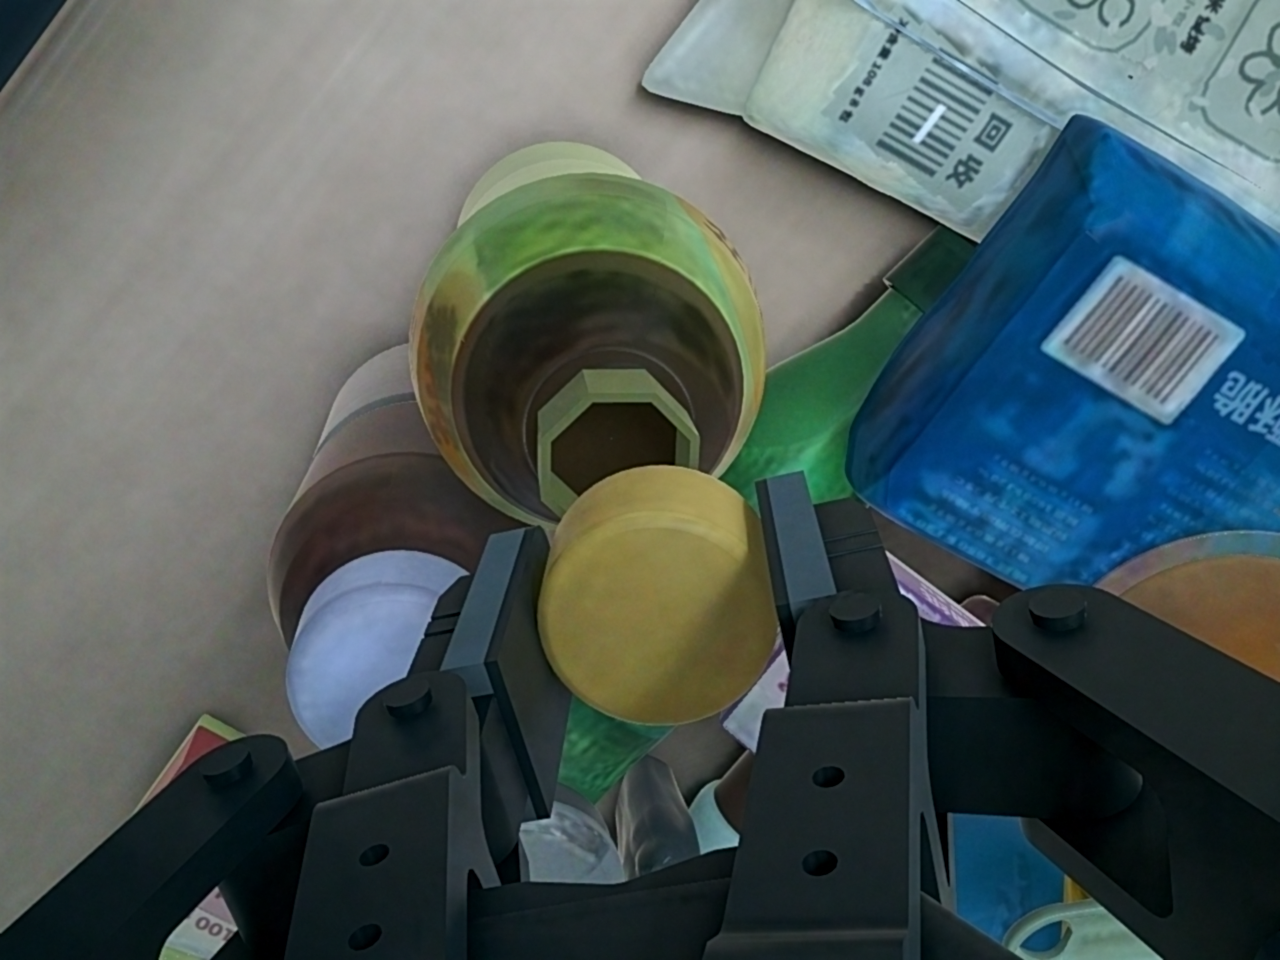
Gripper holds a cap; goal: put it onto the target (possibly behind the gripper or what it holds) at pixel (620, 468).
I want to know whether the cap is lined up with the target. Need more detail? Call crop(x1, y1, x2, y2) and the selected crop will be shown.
crop(420, 300, 920, 800)
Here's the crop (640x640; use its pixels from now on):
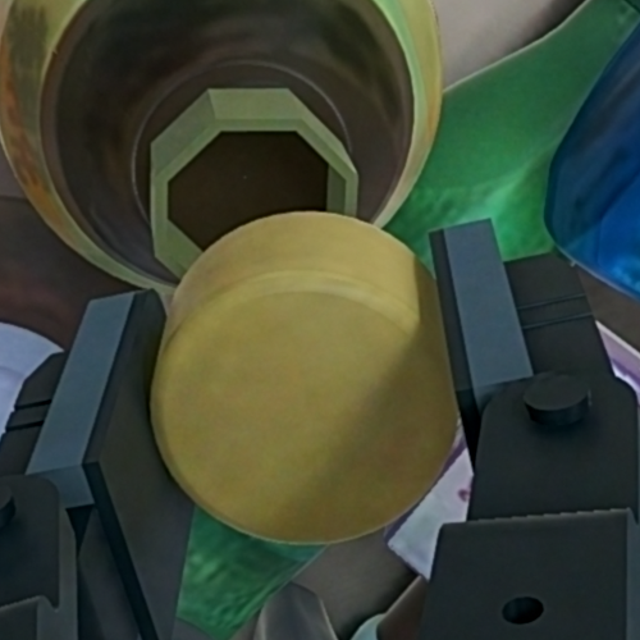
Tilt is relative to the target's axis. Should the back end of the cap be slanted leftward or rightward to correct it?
It should be slanted rightward.
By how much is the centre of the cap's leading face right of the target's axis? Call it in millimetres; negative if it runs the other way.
1.6
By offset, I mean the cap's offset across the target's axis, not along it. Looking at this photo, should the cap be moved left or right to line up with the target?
It should be moved left.
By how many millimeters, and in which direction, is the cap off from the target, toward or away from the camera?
7.7 mm away from the camera
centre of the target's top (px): (256, 216)
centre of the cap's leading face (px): (309, 342)
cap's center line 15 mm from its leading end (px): (304, 410)
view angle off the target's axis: 21 deg
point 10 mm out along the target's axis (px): (265, 247)
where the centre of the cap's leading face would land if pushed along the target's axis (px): (286, 269)
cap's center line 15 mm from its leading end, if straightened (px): (330, 407)
